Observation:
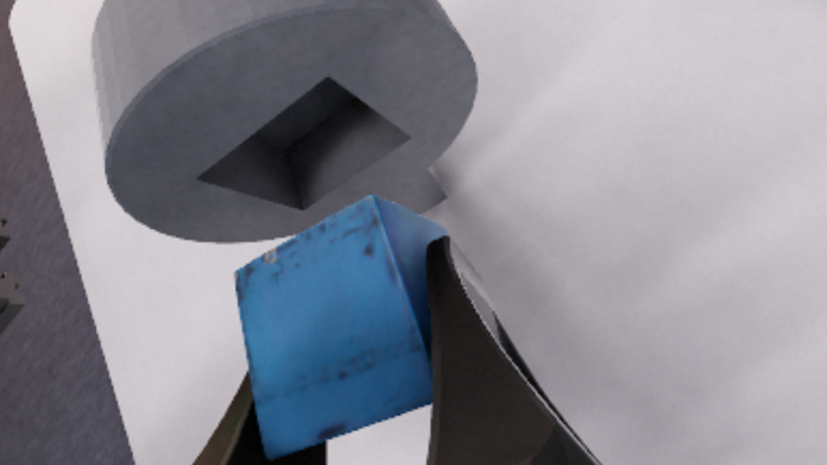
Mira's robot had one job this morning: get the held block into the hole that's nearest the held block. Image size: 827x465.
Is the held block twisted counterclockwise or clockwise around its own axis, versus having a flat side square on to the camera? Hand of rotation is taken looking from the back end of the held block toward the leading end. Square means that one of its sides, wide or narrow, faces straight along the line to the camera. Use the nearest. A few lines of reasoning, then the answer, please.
Across its leading end, its midline runs from (287, 277) to (414, 211)
Square to the camera, that would run from (269, 270) to (422, 223)
So it's rolled about 29° counterclockwise
=> Counterclockwise
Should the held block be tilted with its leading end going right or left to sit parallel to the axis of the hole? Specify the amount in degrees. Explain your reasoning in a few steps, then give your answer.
Leading end at (347, 246)
30 mm back along its center line: (375, 342)
If it were straight, that would be at (382, 339)
The difference has a component of 7.2 px left
At about 3.53 px/mm, that's 7.2 / 3.53 = 2.0 mm
Its back end leans asin(2.0 / 30) = 4° that way, so its leading end points right
=> Left, 4 degrees
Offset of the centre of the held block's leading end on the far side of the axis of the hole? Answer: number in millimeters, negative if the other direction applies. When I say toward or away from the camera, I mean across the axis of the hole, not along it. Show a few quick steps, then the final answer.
Leading end at (347, 246), hole at (313, 156)
Gap along the axis ≈ 30.2 mm
Pushed straight in, it lands at (317, 168)
Its miss has a component of 12.6 px to the far side
Scale that way ≈ 1.55 px/mm
Offset = 12.6 / 1.55 = 8.1 mm
=> 8.1
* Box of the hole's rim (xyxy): [194, 75, 412, 210]
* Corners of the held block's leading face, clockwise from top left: (230, 270), (372, 190), (446, 226), (330, 283)
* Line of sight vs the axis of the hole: 58 degrees
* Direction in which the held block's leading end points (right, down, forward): [-0.30, -0.85, 0.44]
